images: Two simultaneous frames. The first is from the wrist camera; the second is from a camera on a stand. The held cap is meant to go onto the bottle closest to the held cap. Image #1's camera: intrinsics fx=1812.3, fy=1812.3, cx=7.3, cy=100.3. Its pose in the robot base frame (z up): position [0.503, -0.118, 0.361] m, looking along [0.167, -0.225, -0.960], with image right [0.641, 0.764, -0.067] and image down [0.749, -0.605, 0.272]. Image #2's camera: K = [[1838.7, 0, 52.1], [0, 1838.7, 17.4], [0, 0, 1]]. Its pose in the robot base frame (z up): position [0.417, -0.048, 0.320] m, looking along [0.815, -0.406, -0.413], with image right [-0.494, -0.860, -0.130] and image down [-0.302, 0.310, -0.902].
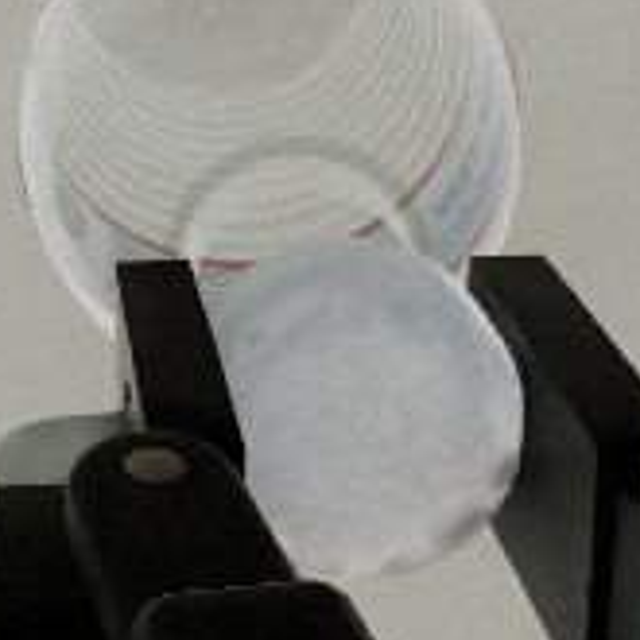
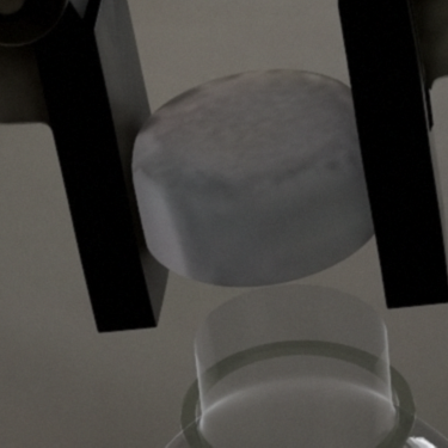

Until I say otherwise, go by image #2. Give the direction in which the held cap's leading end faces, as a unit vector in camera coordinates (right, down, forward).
[0.22, 0.87, 0.45]

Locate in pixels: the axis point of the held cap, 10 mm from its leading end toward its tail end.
(250, 139)

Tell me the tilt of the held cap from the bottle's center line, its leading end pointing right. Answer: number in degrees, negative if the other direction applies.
5

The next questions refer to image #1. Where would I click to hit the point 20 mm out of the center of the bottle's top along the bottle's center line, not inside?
(326, 390)

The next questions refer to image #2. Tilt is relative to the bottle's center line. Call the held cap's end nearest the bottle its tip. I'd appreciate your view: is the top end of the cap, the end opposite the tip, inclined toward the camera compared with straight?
Yes

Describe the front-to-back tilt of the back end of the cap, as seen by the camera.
Leaning toward the camera

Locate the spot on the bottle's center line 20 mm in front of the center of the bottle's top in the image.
(276, 189)

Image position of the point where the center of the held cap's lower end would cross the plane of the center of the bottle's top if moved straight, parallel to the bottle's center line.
(277, 330)

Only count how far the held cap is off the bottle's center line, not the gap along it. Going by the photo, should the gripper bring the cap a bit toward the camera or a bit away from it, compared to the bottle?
A bit toward the camera, 1.7 mm.

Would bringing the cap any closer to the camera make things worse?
No

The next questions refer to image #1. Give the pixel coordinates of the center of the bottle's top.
(305, 303)

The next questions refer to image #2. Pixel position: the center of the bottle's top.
(290, 337)

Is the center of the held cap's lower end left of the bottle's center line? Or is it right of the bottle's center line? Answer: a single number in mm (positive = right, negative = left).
-1.4

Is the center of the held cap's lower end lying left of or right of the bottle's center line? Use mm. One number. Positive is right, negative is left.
-1.4

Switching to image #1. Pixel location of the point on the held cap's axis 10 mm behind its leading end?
(362, 431)

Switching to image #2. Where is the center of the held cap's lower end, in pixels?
(266, 213)

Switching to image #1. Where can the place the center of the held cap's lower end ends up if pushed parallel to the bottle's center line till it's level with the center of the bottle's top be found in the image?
(320, 318)

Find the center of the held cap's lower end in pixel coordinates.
(338, 387)
